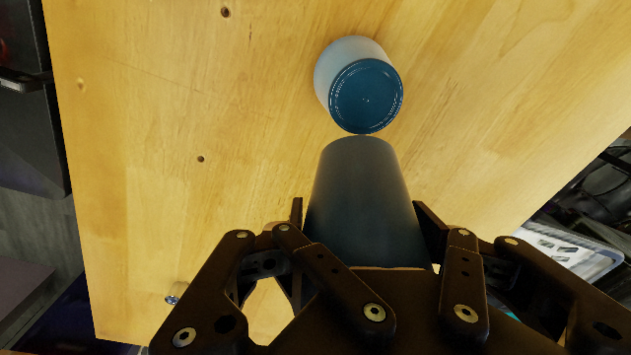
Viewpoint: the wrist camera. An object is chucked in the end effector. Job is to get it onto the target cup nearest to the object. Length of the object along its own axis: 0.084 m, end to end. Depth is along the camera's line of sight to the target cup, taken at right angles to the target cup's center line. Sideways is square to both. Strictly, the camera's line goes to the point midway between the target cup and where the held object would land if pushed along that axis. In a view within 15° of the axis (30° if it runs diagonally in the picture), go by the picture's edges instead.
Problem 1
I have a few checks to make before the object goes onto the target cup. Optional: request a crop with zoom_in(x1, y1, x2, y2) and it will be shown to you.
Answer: zoom_in(160, 0, 460, 300)
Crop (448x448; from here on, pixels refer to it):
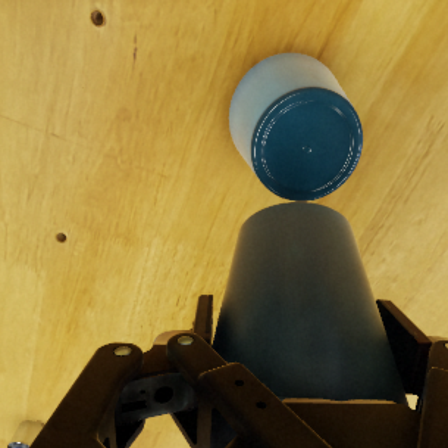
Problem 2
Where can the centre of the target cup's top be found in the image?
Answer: (307, 149)
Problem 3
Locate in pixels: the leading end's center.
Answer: (293, 236)
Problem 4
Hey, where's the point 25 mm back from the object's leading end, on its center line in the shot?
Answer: (295, 281)
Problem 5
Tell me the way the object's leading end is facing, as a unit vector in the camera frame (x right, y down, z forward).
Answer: [0.06, -0.86, 0.50]
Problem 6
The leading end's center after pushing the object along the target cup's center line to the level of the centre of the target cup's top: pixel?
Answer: (288, 217)
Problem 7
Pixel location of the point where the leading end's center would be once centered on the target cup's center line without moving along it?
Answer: (316, 162)
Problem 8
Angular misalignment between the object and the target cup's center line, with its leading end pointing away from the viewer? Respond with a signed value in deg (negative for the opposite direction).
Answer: -24
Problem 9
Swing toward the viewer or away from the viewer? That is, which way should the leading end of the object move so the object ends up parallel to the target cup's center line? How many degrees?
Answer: 24 degrees away
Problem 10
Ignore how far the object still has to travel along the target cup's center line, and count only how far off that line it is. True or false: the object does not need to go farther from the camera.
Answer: True
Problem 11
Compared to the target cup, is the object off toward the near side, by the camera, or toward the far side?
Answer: Toward the far side, 28.9 mm.
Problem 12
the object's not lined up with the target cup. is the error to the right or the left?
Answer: to the left
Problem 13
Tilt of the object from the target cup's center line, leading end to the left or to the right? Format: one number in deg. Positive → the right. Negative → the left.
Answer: 16
